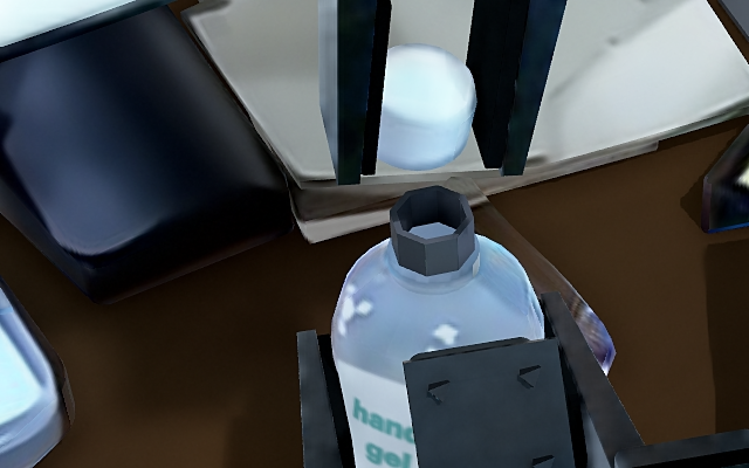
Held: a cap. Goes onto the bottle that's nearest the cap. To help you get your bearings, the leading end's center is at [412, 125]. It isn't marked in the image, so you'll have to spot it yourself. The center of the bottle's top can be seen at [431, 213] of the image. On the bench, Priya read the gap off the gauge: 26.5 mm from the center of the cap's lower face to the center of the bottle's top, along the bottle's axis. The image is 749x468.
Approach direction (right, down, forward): [0.06, 0.71, 0.70]
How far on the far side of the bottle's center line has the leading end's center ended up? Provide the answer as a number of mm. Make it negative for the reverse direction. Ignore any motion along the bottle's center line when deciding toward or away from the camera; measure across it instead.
-2.9
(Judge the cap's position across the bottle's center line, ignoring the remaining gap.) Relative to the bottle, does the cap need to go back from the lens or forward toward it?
Back from the lens, 2.9 mm.
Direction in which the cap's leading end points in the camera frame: [-0.11, 0.58, 0.80]
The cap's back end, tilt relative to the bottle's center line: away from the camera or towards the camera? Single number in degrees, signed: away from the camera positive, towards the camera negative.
-10
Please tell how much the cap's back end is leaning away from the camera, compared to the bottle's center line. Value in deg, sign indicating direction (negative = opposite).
-10
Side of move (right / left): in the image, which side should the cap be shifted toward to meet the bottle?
Right
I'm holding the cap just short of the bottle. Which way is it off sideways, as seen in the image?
Left.
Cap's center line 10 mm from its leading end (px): [419, 91]
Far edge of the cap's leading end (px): [411, 81]
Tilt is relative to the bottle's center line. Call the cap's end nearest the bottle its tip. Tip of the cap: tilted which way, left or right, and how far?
10° to the left
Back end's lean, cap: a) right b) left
a
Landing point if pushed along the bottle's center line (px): [419, 224]
